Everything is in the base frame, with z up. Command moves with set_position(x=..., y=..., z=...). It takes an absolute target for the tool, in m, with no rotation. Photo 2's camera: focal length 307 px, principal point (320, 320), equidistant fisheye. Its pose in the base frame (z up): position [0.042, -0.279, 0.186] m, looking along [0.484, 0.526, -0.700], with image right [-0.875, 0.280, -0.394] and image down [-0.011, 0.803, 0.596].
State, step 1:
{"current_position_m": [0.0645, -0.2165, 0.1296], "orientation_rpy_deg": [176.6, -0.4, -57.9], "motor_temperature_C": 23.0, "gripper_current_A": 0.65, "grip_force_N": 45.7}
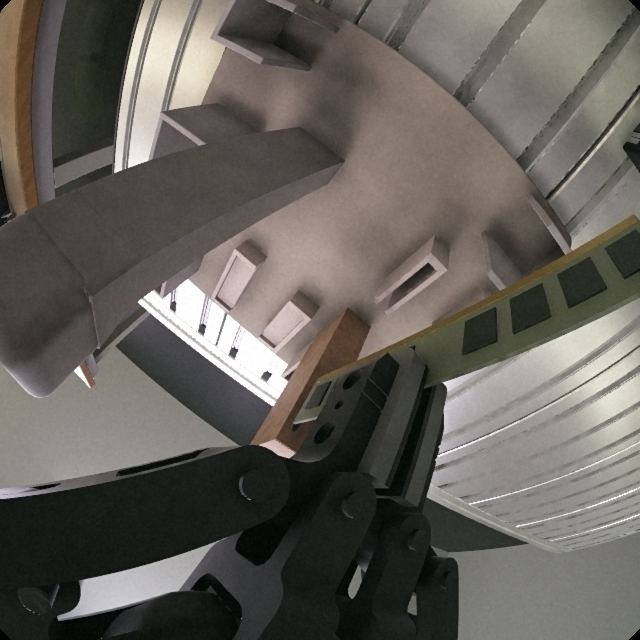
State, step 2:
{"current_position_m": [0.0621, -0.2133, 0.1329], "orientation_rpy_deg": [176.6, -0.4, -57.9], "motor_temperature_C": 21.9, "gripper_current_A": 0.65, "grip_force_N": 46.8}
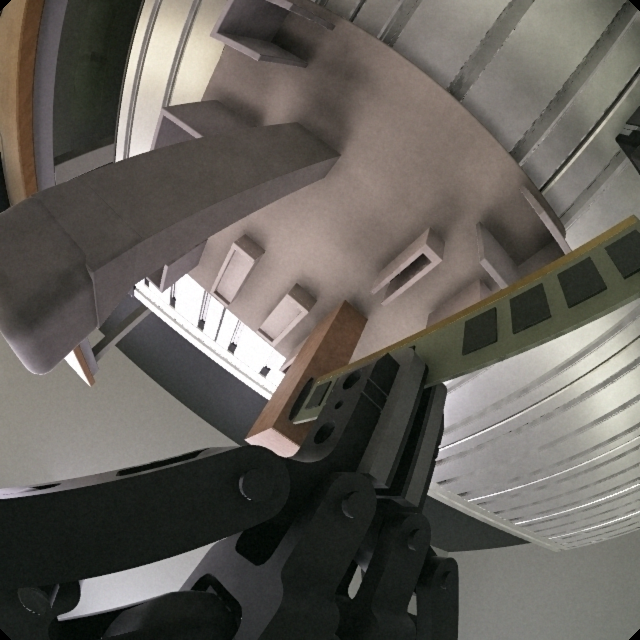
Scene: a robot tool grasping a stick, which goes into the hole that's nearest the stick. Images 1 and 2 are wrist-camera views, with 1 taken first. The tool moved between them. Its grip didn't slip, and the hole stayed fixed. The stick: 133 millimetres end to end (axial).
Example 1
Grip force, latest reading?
46.8 N
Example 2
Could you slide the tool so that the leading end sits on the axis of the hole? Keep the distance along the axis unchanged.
set_position(x=0.0622, y=-0.2134, z=0.1286)
